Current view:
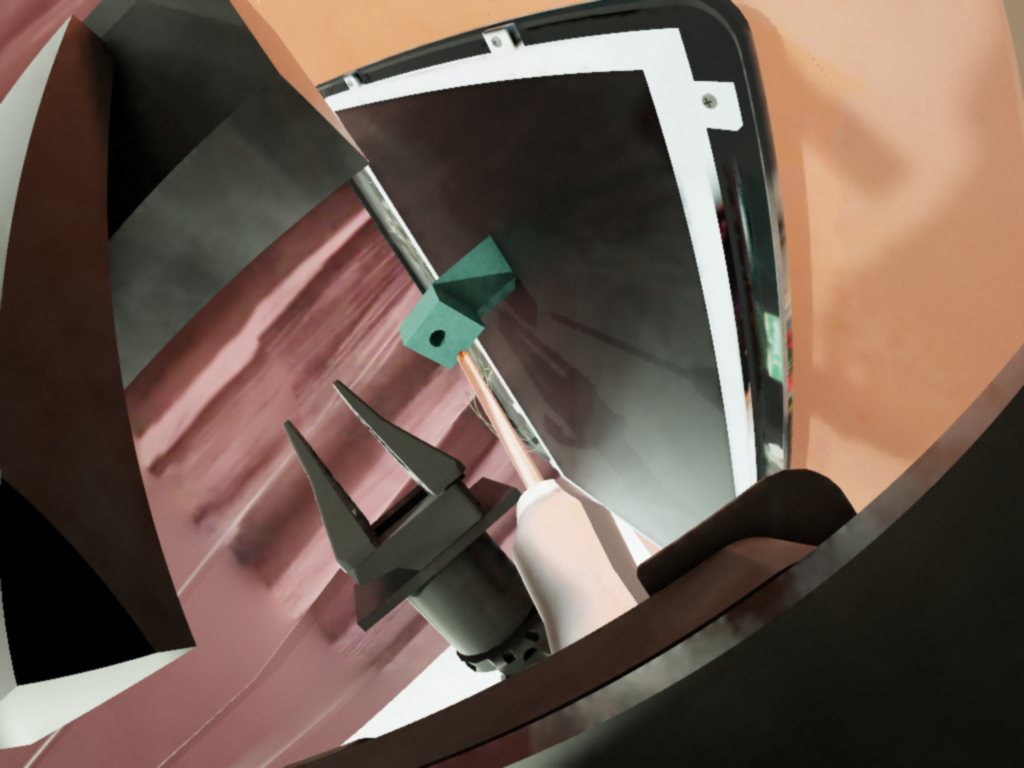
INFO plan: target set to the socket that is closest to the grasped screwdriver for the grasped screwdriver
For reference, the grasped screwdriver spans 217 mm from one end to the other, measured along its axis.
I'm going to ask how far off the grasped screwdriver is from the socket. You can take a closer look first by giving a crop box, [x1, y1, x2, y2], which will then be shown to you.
[410, 300, 520, 410]
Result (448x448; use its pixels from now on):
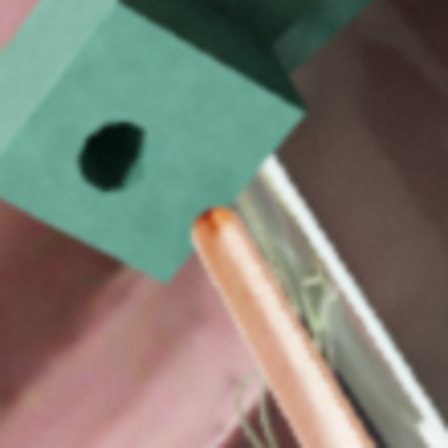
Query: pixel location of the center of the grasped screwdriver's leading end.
(216, 230)
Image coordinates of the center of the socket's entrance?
(116, 156)
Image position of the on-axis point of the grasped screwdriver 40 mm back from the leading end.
(301, 404)
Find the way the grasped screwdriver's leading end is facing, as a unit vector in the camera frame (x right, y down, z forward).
[-0.29, -0.47, 0.83]
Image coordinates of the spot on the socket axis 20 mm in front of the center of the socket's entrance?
(151, 244)
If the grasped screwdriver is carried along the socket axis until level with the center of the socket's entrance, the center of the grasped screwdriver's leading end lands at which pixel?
(174, 136)
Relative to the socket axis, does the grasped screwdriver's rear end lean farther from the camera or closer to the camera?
Closer
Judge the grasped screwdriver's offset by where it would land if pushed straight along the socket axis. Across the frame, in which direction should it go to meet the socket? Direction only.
left
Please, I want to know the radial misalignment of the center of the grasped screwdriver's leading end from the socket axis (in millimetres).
8 mm
